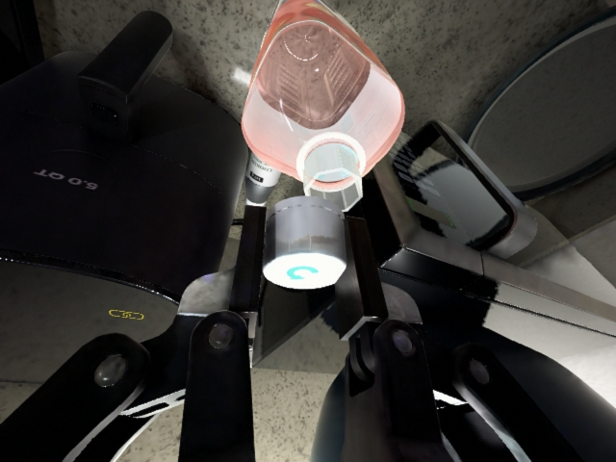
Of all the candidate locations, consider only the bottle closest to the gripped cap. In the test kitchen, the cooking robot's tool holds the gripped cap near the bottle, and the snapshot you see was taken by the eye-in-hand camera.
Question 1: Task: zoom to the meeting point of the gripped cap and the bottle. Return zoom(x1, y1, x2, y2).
zoom(210, 100, 410, 300)
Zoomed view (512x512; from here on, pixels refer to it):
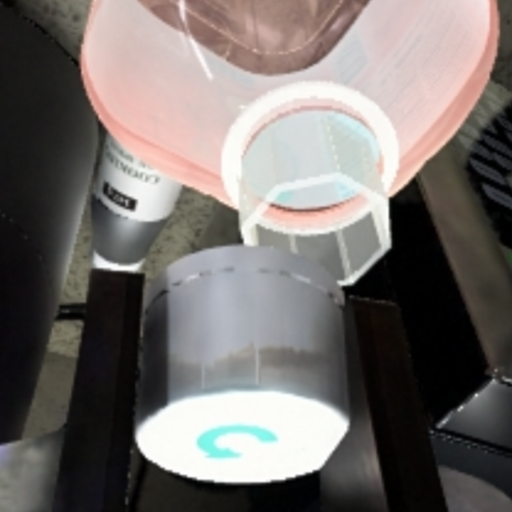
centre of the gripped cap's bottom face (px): (245, 309)
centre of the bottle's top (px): (316, 237)
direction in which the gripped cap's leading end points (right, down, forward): [-0.01, -0.83, 0.56]
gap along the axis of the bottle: 10.9 mm
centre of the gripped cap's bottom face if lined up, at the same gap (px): (324, 284)
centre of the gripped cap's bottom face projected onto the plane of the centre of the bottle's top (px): (242, 262)
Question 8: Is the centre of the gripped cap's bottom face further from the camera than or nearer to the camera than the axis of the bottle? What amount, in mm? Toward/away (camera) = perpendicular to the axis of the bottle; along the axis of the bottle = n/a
3.4 mm further
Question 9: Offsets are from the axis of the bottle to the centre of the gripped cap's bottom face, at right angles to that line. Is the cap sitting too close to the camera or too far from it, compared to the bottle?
Too far
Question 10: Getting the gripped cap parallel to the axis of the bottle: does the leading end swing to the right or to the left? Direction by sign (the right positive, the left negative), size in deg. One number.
-3
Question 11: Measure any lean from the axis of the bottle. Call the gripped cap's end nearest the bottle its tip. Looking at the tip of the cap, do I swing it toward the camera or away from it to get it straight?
Away
